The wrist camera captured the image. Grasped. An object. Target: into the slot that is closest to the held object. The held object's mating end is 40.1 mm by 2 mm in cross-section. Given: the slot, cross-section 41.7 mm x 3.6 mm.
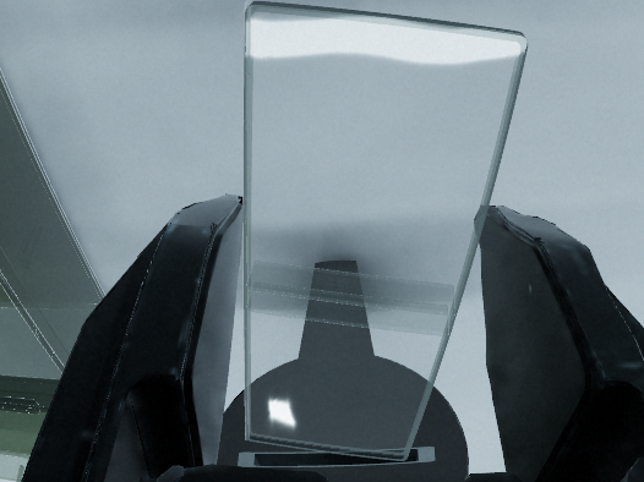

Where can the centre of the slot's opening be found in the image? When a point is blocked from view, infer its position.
(335, 458)
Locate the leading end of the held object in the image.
(326, 449)
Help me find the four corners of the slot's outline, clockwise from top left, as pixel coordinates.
(254, 453), (417, 448), (418, 461), (253, 465)
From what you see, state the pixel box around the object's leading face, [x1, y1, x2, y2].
[247, 434, 404, 461]
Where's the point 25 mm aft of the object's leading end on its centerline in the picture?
(335, 392)
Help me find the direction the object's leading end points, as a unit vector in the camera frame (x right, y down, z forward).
[-0.05, 0.84, 0.54]
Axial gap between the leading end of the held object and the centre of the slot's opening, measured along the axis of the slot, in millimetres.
5.1 mm
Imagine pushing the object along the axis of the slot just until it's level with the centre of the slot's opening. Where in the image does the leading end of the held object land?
(327, 457)
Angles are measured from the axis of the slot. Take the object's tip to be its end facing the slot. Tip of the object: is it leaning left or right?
Left.
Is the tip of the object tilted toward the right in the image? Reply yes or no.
no
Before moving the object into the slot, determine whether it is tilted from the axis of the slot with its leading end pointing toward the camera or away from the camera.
toward
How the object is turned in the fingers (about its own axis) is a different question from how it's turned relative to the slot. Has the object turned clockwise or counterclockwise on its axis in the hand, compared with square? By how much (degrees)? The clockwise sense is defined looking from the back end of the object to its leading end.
clockwise, 5°
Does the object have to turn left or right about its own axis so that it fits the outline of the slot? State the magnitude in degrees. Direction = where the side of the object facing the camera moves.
right, 6°
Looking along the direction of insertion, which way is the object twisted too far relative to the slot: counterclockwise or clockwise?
clockwise
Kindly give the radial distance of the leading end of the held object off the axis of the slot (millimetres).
2.1 mm
